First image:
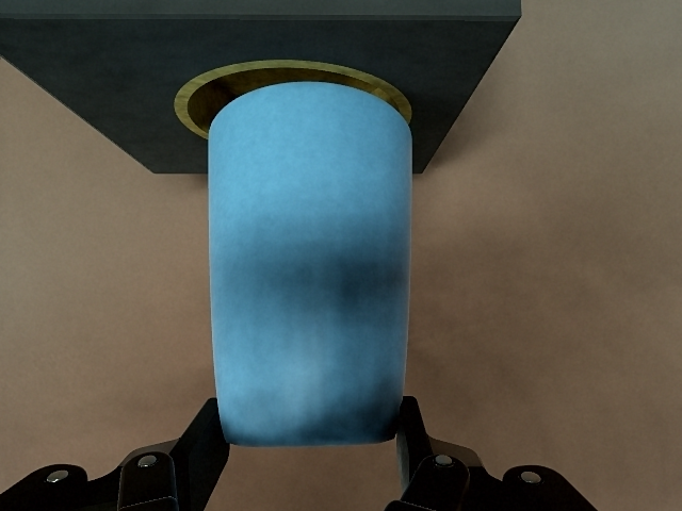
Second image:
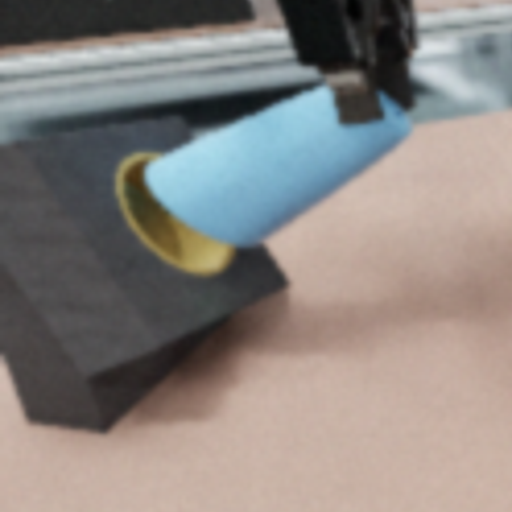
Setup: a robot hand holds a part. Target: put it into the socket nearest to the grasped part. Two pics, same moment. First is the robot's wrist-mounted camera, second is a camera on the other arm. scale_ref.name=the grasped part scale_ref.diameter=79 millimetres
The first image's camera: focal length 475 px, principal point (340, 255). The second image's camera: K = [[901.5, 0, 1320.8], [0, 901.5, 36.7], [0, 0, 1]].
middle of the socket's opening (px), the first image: (295, 120)
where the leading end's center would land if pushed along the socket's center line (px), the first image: (311, 120)
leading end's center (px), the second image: (207, 204)
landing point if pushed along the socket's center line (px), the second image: (185, 211)
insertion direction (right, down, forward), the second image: [-0.81, 0.40, -0.43]
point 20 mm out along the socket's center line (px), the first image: (295, 169)
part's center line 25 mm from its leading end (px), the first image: (311, 205)
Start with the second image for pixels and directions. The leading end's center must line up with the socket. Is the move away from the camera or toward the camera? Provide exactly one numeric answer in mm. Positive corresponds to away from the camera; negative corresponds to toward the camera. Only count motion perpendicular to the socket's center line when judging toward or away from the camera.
-6.3
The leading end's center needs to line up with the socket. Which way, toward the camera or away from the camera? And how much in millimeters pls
6.3 mm toward
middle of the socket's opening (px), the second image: (179, 213)
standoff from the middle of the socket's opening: 11.5 mm
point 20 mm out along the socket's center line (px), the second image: (218, 199)
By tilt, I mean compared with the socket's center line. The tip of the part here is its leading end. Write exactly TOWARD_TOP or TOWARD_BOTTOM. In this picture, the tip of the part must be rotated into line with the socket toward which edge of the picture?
TOWARD_TOP
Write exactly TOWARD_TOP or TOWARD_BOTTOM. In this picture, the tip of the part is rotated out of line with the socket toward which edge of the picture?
TOWARD_BOTTOM
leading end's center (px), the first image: (311, 148)
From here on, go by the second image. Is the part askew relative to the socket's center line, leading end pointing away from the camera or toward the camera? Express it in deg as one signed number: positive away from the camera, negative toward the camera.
-1
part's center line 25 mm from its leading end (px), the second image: (249, 180)
